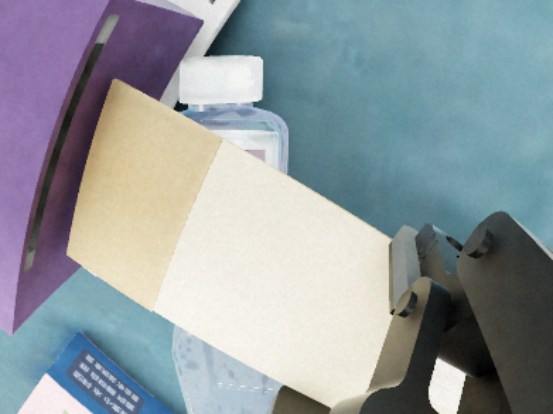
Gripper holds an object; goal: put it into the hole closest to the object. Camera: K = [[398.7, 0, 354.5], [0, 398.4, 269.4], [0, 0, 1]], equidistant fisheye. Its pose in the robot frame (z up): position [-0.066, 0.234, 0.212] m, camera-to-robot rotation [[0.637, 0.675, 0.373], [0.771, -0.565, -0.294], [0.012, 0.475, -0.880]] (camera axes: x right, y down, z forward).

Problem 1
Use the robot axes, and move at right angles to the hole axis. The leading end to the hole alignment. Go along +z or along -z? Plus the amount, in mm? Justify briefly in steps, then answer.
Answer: Move down in the image ≈ 1.1 mm, along [0.20, -0.81, 0.54]
Move farther from the camera ≈ -18.8 mm, along [0.13, -0.53, -0.84]
z: 1.1 × 0.54 + -18.8 × -0.84 = 16.4 mm
So: 16.4 mm +z

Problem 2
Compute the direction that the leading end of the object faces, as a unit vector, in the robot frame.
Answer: [-0.95, -0.30, -0.08]

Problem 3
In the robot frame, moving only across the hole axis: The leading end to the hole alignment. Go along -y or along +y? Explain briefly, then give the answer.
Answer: Move down in the image ≈ 1.1 mm, along [0.20, -0.81, 0.54]
Move farther from the camera ≈ -18.8 mm, along [0.13, -0.53, -0.84]
y: 1.1 × -0.81 + -18.8 × -0.53 = 9.1 mm
So: +y

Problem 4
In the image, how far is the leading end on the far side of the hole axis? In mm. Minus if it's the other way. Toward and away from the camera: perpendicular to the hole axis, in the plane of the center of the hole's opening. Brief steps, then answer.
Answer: Leading end at (83,174), hole at (54,158)
Gap along the axis ≈ 3.2 mm
Pushed straight in, it lands at (76,169)
Its miss has a component of 24.3 px farther from the camera
Scale that way ≈ 1.29 px/mm
Offset = 24.3 / 1.29 = 18.8 mm
So: 18.8

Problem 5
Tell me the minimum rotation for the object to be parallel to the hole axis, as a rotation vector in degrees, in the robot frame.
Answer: [-1, 4, -3]

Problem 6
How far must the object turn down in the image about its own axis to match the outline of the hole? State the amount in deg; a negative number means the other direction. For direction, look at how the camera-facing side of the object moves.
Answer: -3

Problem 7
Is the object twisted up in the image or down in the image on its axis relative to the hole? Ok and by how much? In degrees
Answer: 3° down

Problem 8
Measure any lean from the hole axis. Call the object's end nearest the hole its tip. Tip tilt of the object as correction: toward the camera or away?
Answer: As correction, the tip should be tilted 5° toward the camera.

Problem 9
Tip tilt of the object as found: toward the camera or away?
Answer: As found, the tip is tilted 5° away from the camera.

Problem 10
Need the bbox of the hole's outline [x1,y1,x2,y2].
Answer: [27, 42, 104, 254]

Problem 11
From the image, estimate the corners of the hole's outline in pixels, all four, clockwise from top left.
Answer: (95,42), (104,43), (35,249), (27,254)

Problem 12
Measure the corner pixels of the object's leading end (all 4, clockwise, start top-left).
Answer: (112,78), (116,78), (67,251), (64,253)

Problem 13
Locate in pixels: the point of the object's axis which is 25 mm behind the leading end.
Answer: (137,210)
